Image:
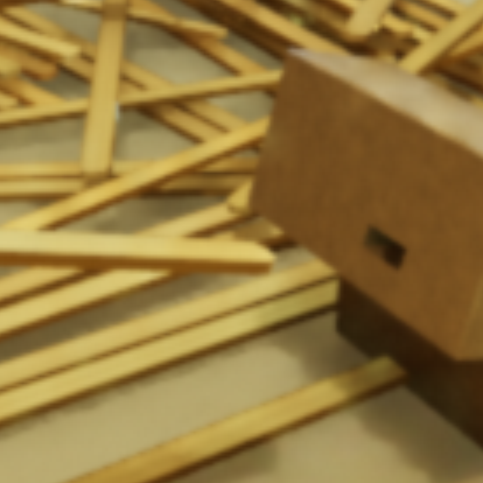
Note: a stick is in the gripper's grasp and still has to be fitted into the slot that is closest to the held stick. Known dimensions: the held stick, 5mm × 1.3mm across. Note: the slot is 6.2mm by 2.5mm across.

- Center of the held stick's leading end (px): (269, 258)
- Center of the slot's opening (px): (384, 247)
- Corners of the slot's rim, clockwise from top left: (369, 223), (406, 248), (399, 271), (362, 245)
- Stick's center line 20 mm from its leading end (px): (68, 249)
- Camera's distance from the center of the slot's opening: 13.0 cm
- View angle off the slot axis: 47.9 degrees
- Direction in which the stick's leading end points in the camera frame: [0.87, 0.04, 0.49]
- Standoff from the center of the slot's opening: 16.4 mm
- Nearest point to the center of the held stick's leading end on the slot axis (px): (255, 246)
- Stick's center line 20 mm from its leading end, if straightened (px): (79, 257)
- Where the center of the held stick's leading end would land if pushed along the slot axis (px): (398, 258)
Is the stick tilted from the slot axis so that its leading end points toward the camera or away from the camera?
Toward
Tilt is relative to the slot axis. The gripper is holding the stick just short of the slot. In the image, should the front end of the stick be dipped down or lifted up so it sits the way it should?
up
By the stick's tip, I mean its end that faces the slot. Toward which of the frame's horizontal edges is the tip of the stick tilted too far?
Toward the bottom edge
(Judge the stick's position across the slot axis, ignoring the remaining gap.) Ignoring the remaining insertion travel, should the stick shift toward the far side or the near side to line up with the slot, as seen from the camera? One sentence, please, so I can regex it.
It should shift toward the far side.
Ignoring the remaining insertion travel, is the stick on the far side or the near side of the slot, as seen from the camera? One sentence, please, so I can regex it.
It is on the near side.
